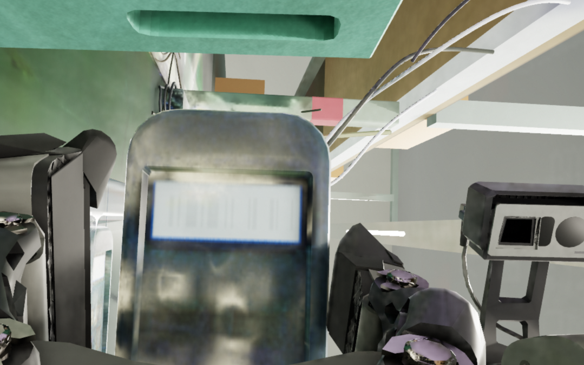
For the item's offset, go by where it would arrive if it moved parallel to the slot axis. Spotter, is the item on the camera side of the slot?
No
